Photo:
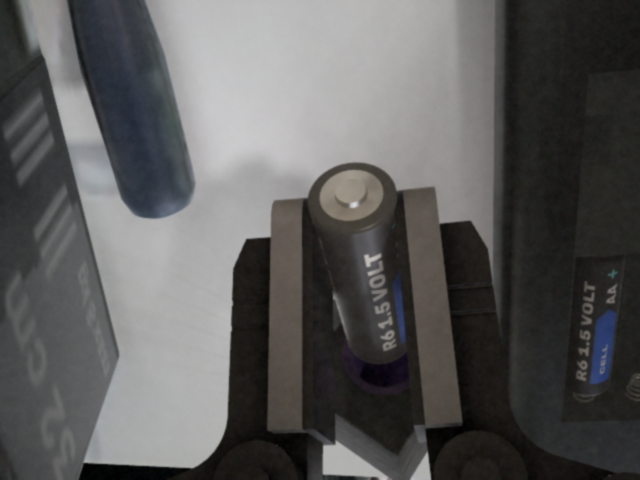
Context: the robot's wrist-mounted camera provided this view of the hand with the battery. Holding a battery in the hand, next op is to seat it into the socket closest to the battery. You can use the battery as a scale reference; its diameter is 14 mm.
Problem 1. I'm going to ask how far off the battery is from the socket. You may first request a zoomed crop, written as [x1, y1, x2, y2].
[240, 190, 500, 450]
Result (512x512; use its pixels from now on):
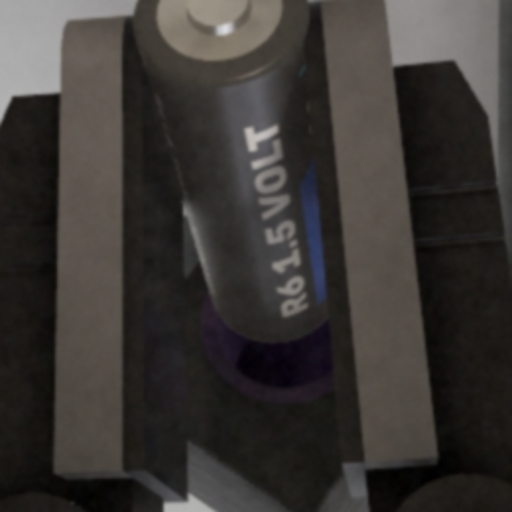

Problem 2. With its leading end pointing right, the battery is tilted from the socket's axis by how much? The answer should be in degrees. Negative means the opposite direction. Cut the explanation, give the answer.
0.6

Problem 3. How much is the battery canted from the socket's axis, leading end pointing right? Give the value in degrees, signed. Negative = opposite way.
0.6
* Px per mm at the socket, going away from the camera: 8.8
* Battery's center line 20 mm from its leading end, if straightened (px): (262, 211)

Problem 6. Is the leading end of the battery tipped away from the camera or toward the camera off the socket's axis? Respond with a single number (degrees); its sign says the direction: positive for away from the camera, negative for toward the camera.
-6.3

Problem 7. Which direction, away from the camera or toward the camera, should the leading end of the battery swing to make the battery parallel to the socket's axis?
Away

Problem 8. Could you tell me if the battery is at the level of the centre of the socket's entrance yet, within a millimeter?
No
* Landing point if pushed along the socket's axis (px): (278, 300)
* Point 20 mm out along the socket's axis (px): (272, 252)
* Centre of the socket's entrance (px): (284, 320)

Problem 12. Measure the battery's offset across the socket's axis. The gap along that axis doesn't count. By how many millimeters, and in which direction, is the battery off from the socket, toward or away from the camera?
2.4 mm away from the camera
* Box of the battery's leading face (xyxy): [211, 228, 340, 345]
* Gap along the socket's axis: 0.0047 m
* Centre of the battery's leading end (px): (275, 285)
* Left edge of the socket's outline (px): (216, 332)
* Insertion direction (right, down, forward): [0.14, 0.47, 0.87]
